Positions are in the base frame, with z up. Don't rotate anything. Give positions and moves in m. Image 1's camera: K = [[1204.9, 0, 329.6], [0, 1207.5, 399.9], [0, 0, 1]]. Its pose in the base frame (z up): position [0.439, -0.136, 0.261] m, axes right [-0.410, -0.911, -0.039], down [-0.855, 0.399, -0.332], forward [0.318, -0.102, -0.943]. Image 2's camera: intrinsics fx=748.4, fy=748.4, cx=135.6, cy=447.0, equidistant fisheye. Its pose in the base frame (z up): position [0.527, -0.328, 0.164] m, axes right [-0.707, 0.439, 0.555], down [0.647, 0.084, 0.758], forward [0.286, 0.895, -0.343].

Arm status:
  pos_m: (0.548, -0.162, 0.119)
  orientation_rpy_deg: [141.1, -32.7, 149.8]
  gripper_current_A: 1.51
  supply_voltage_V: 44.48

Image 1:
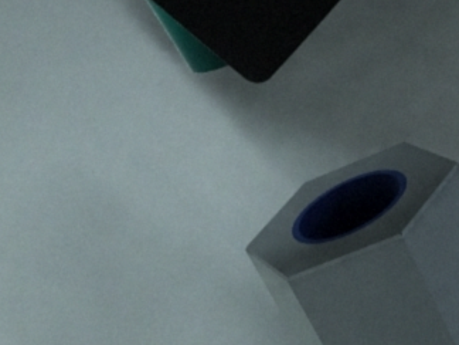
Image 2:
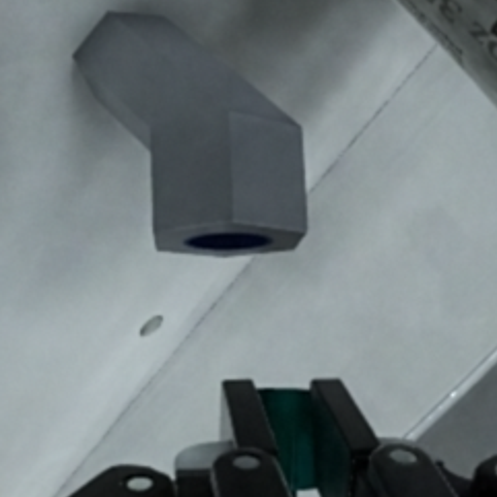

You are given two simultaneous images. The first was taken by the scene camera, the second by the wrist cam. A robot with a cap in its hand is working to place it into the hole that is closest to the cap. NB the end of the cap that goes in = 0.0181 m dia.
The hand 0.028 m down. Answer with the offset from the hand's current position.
(0.000, 0.000, -0.028)
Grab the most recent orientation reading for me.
[141.1, -32.7, 149.8]
